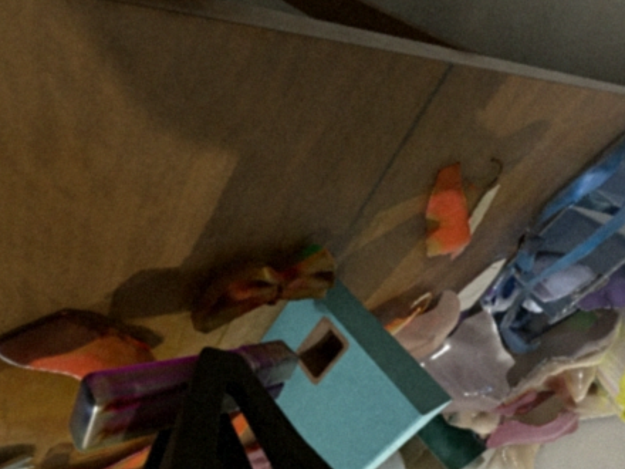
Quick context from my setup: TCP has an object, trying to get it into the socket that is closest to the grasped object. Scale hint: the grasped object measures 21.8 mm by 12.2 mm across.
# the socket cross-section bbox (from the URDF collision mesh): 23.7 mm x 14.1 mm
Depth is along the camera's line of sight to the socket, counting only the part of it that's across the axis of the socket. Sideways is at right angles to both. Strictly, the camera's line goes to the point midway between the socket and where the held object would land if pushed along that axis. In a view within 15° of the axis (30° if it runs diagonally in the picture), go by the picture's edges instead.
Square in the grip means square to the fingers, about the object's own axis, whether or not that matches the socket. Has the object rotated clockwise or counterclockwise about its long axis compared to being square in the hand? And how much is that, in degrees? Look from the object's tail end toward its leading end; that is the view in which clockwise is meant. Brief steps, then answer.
Across its leading end, its midline runs from [272, 358] to [292, 379]
Square in the fingers, that would run from [274, 355] to [290, 381]
So it's rolled about 13° counterclockwise
Final answer: Counterclockwise, 13°

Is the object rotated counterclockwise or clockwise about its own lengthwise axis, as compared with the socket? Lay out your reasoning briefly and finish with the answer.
Across its leading end, its midline runs from [272, 358] to [292, 379]
Matched to the socket, that would run from [273, 356] to [290, 381]
So it's rolled about 11° counterclockwise
Final answer: Counterclockwise

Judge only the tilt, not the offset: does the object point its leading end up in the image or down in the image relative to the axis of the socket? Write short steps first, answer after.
Leading end at [282, 368]
50 mm back along its center line: [176, 391]
If it were straight, that would be at [179, 397]
The difference has a component of 6.0 px up in the image
At about 3.33 px/mm, that's 6.0 / 3.33 = 1.8 mm
Its tail end leans asin(1.8 / 50) = 2° that way, so its leading end points down in the image
Final answer: Down

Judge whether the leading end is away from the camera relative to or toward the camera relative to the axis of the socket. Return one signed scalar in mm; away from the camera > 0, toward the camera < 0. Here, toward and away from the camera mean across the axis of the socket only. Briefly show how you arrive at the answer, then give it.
Leading end at [282, 368], socket at [319, 350]
Gap along the axis ≈ 29.7 mm
Pushed straight in, it lands at [326, 355]
Its miss has a component of 5.0 px toward the camera
Scale that way ≈ 1.81 px/mm
Offset = 5.0 / 1.81 = 2.8 mm
Final answer: -2.8

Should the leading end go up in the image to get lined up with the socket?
Yes

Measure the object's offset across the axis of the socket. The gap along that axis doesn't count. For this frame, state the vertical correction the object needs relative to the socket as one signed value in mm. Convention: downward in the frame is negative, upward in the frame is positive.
+2.8 mm
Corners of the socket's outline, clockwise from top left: [323, 320], [345, 345], [315, 380], [296, 355]
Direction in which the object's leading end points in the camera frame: [0.78, 0.06, 0.62]
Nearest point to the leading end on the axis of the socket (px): [275, 362]
